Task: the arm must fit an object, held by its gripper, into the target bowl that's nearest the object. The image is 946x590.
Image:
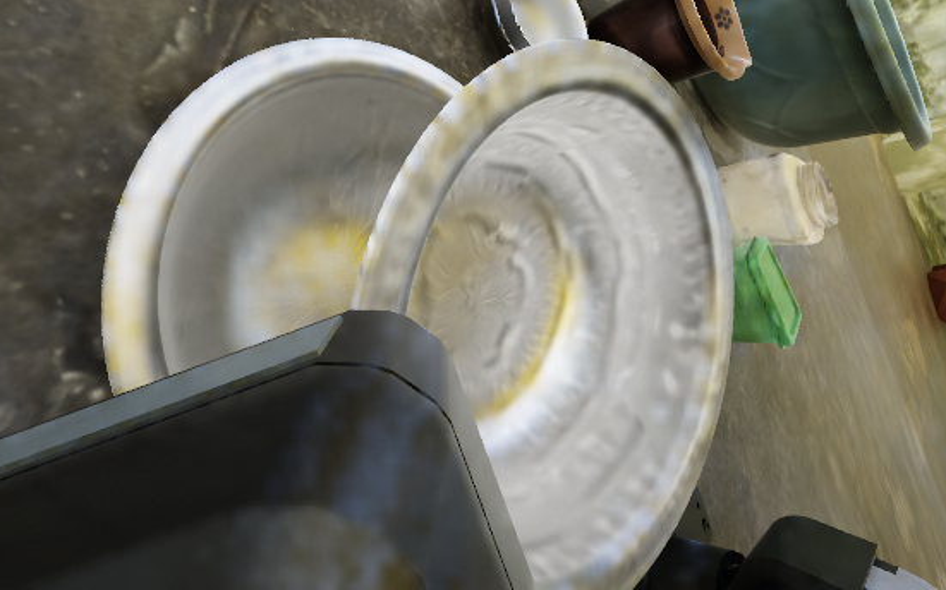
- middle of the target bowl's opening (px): (413,273)
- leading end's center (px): (476,295)
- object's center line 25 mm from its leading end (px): (520,306)
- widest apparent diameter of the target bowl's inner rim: 478 px
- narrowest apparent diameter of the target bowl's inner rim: 401 px
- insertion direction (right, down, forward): [-0.69, 0.25, 0.68]
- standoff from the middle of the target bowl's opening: 32.9 mm
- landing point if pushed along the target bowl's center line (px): (426,302)
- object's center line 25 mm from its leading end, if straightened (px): (522,289)

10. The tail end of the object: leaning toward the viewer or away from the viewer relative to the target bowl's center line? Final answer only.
toward

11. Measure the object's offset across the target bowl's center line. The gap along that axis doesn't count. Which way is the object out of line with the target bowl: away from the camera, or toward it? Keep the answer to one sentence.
It is out of line away from the camera.

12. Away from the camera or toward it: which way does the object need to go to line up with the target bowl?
toward

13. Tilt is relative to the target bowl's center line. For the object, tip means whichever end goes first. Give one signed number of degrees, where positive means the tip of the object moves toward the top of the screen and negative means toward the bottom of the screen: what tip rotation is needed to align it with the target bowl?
-13
